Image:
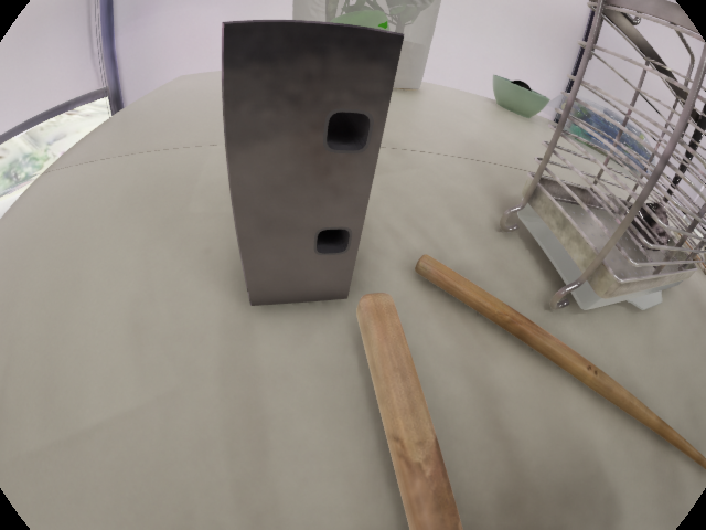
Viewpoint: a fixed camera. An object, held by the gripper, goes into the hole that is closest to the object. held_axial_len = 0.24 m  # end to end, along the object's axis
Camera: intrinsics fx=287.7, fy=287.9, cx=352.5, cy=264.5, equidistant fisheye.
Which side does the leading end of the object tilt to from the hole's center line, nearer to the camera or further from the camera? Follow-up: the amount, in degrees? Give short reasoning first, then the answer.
If it were straight, the object would be seen about 57° from end-on
It's seen about 59° from end-on
Its rear end leans 59 - 57 = 2° further from the camera, so its leading end points nearer to the camera
Answer: Nearer, 2°
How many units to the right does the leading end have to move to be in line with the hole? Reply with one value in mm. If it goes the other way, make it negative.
-5.5
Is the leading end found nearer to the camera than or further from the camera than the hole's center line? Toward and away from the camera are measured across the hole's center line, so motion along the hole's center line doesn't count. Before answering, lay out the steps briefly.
Leading end at (372, 299), hole at (332, 241)
Gap along the axis ≈ 26.3 mm
Pushed straight in, it lands at (347, 221)
Its miss has a component of 15.4 px nearer to the camera
Scale that way ≈ 2.65 px/mm
Offset = 15.4 / 2.65 = 5.8 mm
Answer: Nearer
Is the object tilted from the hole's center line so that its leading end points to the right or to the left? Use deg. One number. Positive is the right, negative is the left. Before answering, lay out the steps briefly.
Leading end at (372, 299)
30 mm back along its center line: (412, 442)
If it were straight, that would be at (416, 441)
The difference has a component of 3.7 px to the left
At about 5.96 px/mm, that's 3.7 / 5.96 = 0.6 mm
Its rear end leans asin(0.6 / 30) = 1° that way, so its leading end points to the right
Answer: 1
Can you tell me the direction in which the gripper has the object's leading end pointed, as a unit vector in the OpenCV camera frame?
[-0.20, -0.76, 0.62]
